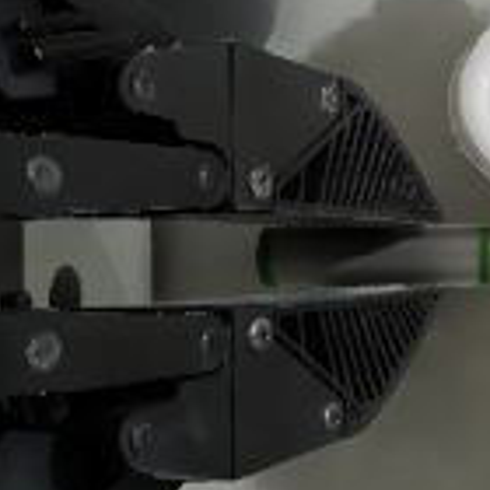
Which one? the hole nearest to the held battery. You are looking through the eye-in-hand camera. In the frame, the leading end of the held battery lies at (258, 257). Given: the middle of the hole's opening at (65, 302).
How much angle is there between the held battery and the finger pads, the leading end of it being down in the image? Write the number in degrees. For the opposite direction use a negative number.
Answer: -0.5
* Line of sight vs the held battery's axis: 74.6 degrees
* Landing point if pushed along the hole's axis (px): (92, 257)

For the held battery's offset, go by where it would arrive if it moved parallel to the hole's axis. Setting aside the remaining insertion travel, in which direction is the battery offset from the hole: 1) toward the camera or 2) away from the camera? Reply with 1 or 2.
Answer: 2

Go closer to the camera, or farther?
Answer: Closer.
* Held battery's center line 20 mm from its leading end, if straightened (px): (357, 256)
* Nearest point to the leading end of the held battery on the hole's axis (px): (244, 298)
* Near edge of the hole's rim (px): (48, 303)
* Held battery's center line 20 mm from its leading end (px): (356, 256)
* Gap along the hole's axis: 30.6 mm

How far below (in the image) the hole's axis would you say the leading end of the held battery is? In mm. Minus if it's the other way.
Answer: -8.9
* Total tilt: 4.4 degrees
